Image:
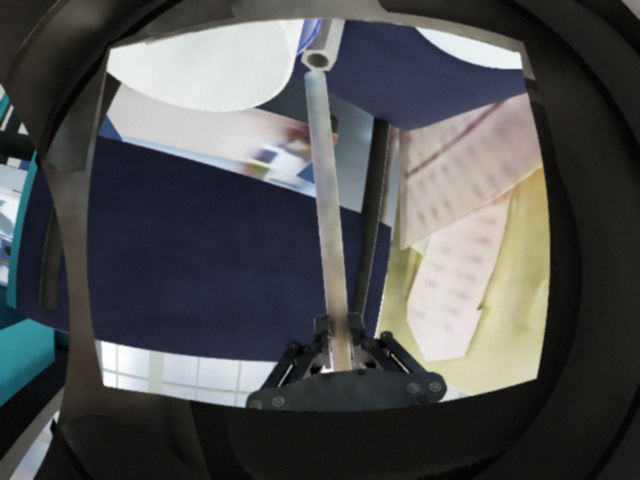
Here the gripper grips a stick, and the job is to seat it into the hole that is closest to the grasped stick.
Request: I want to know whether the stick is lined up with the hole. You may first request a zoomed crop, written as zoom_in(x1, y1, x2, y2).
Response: zoom_in(250, 30, 350, 130)
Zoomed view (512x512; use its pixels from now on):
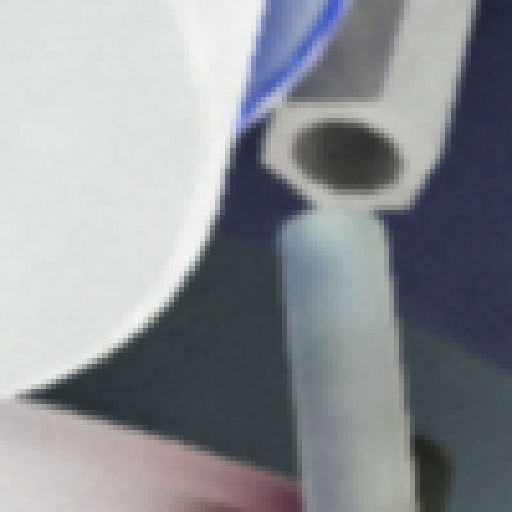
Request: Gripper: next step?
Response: Swing the stick's back end 17 degrees left and 11 degrees towards the camera, pivoting on its leading end. Move the stick 0.5 mm towards the camera. Then slide it straight in.
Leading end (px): [331, 230]
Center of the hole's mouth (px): [347, 157]
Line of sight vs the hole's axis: 47 degrees
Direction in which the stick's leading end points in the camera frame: [-0.09, -0.99, -0.11]
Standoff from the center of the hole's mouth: 12.7 mm
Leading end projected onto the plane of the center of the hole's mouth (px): [349, 160]
